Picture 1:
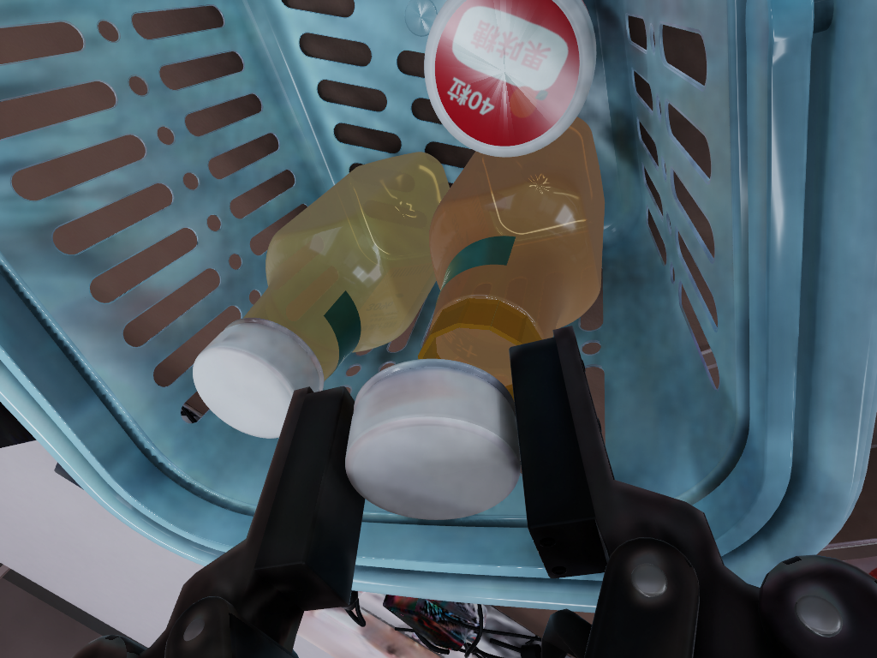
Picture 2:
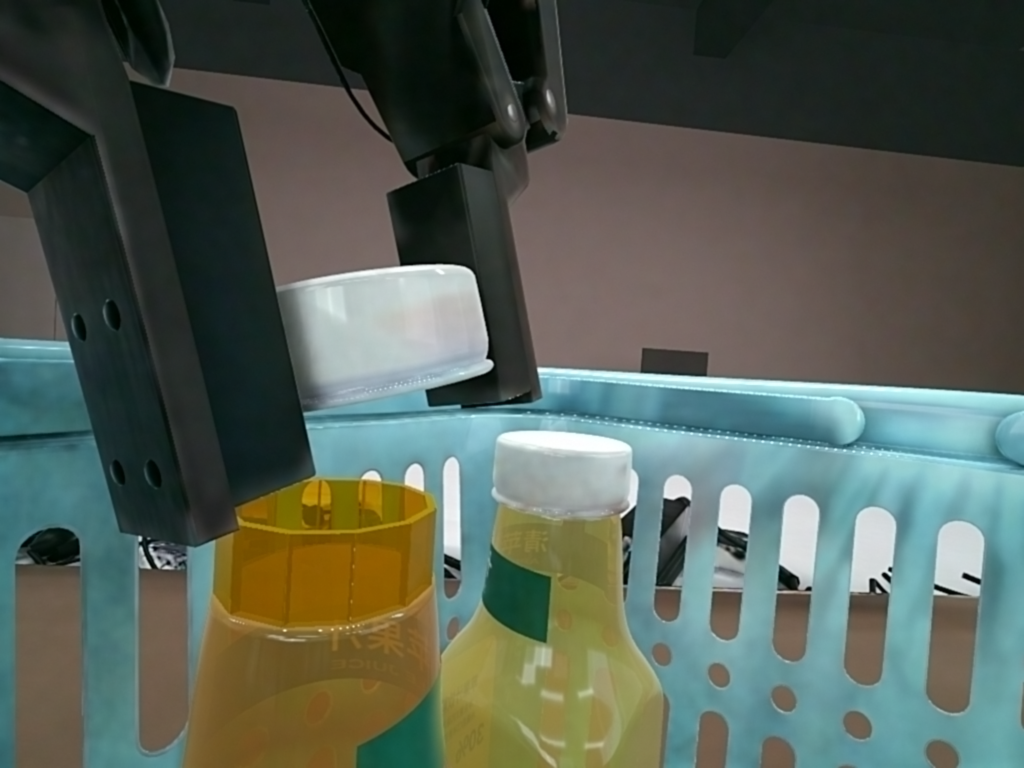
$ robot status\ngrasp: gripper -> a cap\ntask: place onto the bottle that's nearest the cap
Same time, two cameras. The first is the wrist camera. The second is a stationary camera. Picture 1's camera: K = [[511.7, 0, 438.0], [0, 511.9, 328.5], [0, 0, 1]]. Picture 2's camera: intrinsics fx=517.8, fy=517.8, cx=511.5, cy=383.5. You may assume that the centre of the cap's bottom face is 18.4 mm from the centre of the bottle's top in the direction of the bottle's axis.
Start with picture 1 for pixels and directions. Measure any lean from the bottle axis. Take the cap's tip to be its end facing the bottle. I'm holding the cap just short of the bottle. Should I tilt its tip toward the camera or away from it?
Away from the camera.
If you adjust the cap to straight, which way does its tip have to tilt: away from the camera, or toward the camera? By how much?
Away from the camera, 2.0 degrees
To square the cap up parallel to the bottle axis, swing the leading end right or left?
Right
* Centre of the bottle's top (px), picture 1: (476, 374)
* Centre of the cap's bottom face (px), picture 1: (434, 415)
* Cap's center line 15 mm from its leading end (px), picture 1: (432, 468)
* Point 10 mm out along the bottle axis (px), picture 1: (468, 399)
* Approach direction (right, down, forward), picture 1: [0.26, -0.55, 0.79]
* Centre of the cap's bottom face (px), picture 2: (379, 389)
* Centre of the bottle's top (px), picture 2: (334, 500)
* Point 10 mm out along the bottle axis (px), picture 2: (338, 439)
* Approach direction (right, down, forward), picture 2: [-0.07, 1.00, 0.03]
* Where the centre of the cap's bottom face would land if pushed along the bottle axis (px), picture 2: (373, 497)
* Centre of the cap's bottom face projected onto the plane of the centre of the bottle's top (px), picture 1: (453, 369)
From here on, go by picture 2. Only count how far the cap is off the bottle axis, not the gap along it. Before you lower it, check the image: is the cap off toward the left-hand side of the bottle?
No
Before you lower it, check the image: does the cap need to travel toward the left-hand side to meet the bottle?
Yes
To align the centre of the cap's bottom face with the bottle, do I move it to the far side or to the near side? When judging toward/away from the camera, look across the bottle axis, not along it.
Near side
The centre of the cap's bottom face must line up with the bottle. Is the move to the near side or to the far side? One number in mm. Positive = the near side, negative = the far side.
2
